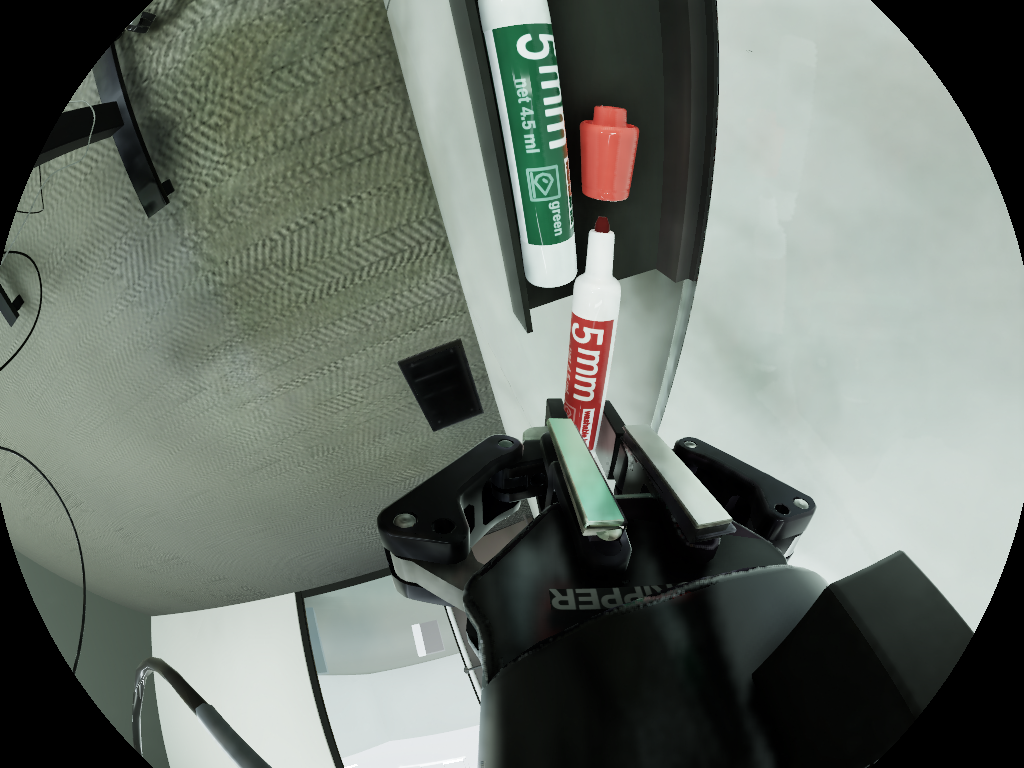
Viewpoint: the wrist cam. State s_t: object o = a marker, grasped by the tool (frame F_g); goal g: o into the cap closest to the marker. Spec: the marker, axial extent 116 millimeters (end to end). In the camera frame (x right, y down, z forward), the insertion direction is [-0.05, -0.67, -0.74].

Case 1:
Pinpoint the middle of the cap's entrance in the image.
(605, 194)
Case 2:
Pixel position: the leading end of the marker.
(602, 216)
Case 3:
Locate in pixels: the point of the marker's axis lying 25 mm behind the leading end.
(597, 285)
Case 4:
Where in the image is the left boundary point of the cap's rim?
(584, 191)
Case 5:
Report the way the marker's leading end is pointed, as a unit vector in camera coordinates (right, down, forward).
[-0.02, -0.81, -0.58]
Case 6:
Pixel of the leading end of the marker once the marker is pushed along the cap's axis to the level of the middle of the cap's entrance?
(604, 196)
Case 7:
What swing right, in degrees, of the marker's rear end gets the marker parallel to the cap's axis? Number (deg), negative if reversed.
-1
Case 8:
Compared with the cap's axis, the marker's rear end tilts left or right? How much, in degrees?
1° right
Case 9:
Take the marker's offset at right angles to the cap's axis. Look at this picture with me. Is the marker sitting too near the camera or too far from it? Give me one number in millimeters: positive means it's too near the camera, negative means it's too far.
+2.9 mm
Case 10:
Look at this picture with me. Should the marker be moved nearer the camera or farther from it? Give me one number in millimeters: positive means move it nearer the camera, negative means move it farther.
-2.9 mm
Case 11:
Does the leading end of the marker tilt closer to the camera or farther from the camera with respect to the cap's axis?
farther
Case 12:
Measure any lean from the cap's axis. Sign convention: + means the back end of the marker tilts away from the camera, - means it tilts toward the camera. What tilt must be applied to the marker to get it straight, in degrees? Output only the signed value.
+13
